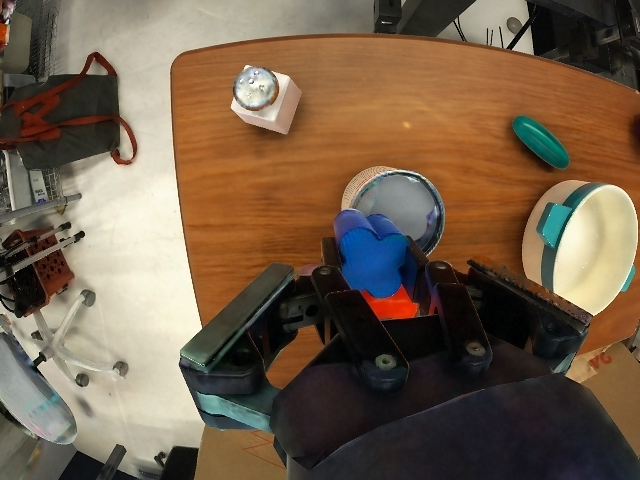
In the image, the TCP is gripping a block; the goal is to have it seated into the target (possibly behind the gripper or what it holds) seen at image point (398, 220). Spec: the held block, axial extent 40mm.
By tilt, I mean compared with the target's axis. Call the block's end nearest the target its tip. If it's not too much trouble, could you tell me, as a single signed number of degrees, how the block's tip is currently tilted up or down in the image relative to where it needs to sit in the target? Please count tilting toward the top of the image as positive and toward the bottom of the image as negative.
+3°
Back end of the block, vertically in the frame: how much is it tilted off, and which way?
3°, down
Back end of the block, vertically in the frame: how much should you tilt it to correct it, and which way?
3°, up
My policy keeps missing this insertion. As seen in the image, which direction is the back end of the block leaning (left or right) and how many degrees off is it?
Right, 2 degrees
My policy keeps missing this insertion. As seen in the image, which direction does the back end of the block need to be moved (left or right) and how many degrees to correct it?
Left, 2 degrees
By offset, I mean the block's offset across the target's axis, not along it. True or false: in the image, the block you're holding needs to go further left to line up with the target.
False
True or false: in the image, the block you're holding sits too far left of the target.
True
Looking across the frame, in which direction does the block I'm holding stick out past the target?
To the left.
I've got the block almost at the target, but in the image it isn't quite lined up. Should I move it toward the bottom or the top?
top
